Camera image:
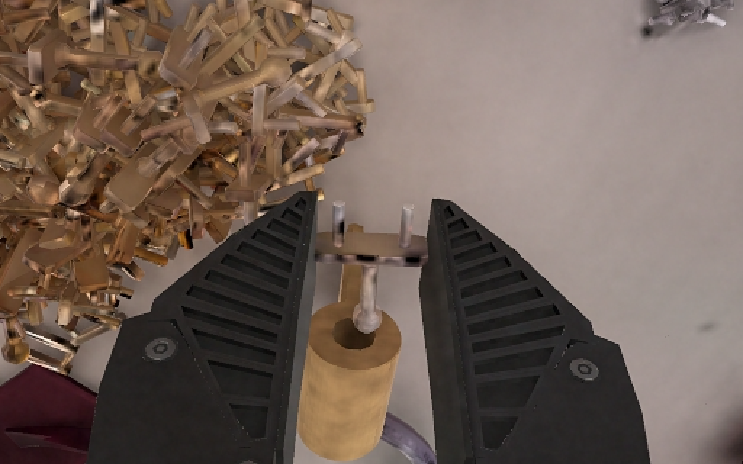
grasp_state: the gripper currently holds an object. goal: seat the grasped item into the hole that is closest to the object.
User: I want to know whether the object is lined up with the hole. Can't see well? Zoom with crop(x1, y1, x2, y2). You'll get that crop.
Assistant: crop(300, 240, 450, 390)
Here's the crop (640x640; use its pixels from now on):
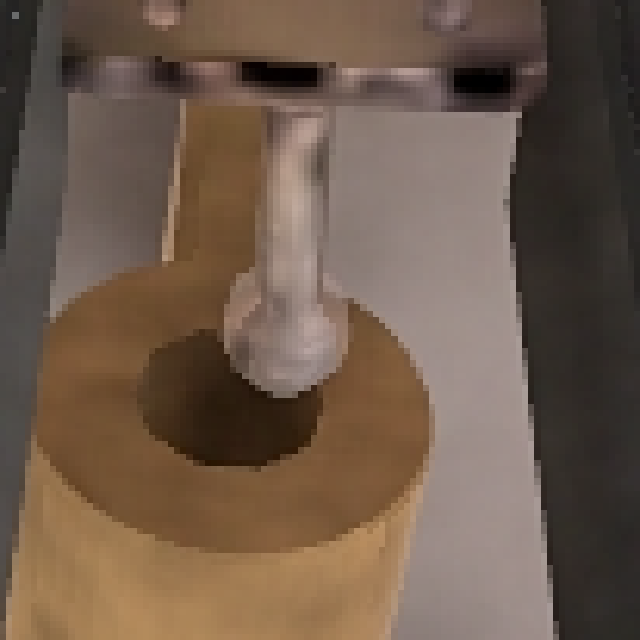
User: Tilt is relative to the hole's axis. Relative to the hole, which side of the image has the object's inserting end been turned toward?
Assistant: Right
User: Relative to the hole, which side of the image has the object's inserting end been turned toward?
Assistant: Right
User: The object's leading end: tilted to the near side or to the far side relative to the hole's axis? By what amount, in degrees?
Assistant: 4° to the far side
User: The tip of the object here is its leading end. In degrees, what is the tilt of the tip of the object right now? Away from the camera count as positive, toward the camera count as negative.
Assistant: +4°
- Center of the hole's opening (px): [229, 397]
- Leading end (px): [283, 371]
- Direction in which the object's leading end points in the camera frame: [-0.04, 0.77, 0.64]
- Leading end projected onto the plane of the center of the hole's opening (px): [279, 398]
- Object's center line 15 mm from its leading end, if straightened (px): [316, 183]
